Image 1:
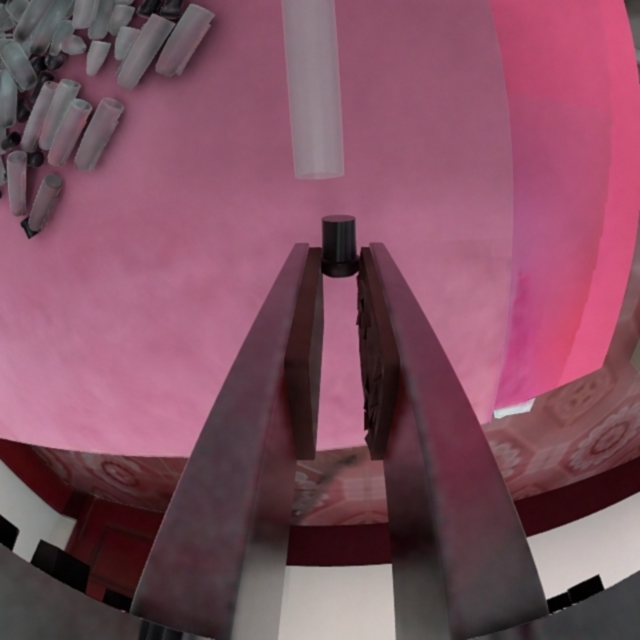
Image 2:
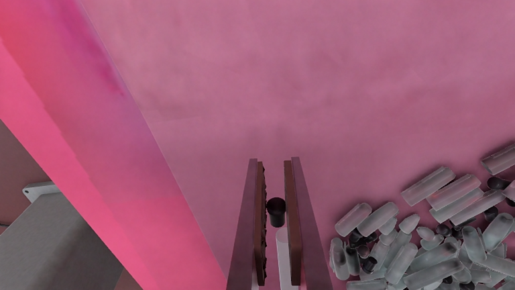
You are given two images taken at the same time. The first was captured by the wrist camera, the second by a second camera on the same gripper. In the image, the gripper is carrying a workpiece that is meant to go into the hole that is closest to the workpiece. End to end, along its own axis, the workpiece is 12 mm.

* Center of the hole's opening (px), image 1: (319, 175)
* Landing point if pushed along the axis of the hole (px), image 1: (336, 174)
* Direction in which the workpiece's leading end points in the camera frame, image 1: [-0.05, -0.87, -0.50]
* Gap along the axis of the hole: 9.1 mm
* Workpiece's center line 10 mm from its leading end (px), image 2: (276, 206)
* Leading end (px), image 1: (338, 218)

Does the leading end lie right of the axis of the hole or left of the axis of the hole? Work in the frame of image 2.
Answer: Left

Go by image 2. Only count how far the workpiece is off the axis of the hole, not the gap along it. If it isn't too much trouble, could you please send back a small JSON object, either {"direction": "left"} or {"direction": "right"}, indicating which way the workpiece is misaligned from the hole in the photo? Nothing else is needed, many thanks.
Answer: {"direction": "left"}
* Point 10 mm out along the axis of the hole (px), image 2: (284, 219)
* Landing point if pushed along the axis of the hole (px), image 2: (278, 235)

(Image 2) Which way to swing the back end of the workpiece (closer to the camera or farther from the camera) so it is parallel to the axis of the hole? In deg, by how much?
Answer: 4.2° farther
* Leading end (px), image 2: (277, 221)
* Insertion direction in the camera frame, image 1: [-0.06, -0.83, -0.56]
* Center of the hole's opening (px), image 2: (285, 235)

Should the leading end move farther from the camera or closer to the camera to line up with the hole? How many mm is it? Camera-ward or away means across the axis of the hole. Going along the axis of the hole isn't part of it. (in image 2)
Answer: 0.2 mm closer

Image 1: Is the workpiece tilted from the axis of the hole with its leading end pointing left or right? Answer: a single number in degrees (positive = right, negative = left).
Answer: +0.7

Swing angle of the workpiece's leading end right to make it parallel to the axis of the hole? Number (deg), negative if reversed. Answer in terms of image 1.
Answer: -0.7
